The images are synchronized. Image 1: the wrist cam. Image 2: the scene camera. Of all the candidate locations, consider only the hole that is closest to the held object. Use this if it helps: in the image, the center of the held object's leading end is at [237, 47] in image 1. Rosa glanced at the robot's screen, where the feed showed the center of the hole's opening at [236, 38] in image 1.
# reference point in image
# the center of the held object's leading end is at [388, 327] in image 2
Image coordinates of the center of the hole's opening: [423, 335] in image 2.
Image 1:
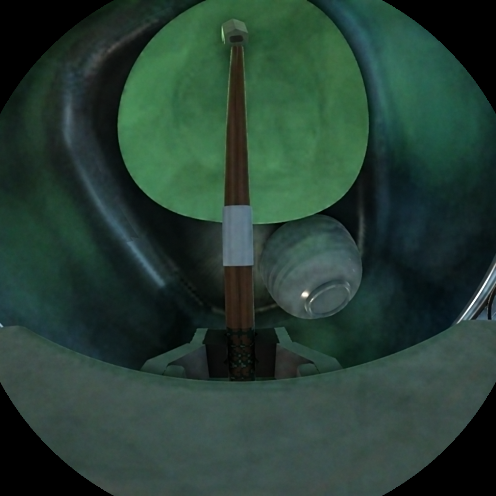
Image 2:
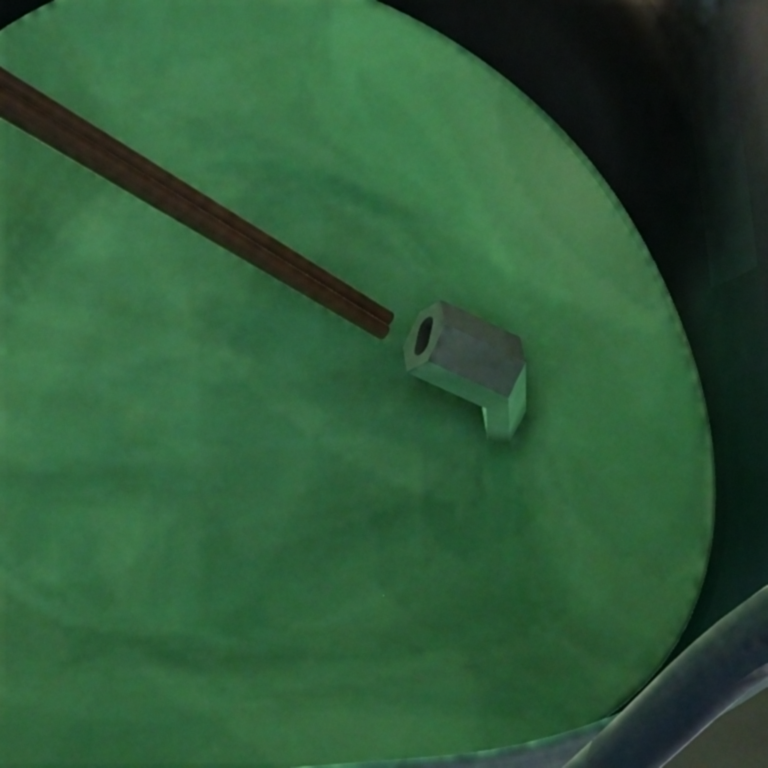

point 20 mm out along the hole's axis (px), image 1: [239, 51]
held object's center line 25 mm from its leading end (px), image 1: [236, 65]
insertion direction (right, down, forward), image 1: [-0.13, -0.99, 0.01]
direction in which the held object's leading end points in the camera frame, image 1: [-0.02, -1.00, 0.02]
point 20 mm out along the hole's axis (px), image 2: [352, 302]
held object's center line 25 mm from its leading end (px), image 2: [301, 274]
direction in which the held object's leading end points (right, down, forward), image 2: [0.80, 0.47, 0.37]
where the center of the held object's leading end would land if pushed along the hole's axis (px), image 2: [415, 339]
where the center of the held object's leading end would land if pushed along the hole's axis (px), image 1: [236, 42]
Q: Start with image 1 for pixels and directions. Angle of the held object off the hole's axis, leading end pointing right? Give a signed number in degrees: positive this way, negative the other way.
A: +6
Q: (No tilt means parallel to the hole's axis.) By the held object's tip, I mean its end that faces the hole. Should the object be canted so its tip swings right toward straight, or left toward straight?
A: Left
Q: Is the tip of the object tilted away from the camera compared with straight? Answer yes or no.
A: yes
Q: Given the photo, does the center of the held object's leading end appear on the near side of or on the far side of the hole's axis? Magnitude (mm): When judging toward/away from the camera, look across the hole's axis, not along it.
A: 4 mm to the far side
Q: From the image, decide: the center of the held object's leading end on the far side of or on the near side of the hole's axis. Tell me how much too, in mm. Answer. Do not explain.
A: 4 mm to the far side
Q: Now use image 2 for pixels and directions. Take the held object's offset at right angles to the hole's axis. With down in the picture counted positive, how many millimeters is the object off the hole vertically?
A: 2 mm
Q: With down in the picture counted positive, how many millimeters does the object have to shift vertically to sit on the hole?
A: -2 mm
